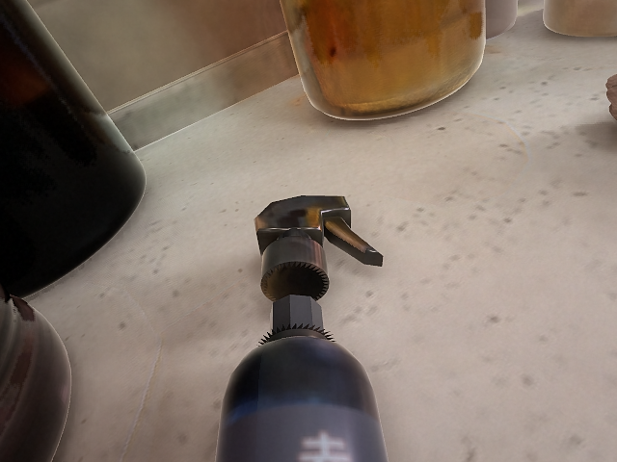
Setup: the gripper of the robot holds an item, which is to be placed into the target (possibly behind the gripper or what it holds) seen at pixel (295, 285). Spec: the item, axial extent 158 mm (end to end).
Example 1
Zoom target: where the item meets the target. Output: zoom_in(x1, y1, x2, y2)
zoom_in(120, 142, 440, 462)
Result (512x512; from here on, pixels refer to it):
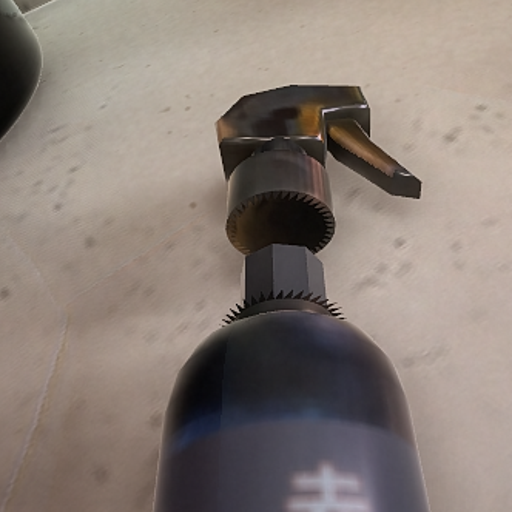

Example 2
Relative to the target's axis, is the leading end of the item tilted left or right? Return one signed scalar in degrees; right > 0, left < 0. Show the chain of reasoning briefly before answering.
Leading end at (281, 269)
50 mm back along its center line: (290, 487)
If it were straight, that would be at (287, 488)
The difference has a component of 2.9 px right
At about 5.36 px/mm, that's 2.9 / 5.36 = 0.5 mm
Its tail end leans asin(0.5 / 50) = 1° that way, so its leading end points left
Final answer: -1

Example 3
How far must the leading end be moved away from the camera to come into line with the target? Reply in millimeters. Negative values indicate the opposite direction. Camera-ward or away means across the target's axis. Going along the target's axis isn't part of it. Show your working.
Leading end at (281, 269), target at (280, 229)
Gap along the axis ≈ 14.5 mm
Pushed straight in, it lands at (280, 225)
Its miss has a component of 3.8 px towards the camera
Scale that way ≈ 2.45 px/mm
Offset = 3.8 / 2.45 = 1.6 mm
Final answer: 1.6

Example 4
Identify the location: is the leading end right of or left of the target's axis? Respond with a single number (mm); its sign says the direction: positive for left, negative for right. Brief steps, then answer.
Leading end at (281, 269), target at (280, 229)
Gap along the axis ≈ 14.5 mm
Pushed straight in, it lands at (280, 225)
Its miss has a component of 0.5 px left
Scale that way ≈ 3.72 px/mm
Offset = 0.5 / 3.72 = 0.1 mm
Final answer: 0.1

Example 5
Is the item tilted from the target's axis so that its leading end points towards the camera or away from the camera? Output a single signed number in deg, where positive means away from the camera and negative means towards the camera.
0
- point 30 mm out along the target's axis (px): (283, 328)
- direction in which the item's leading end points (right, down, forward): [-0.06, -0.65, 0.75]
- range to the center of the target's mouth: 16.3 cm
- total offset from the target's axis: 1.6 mm
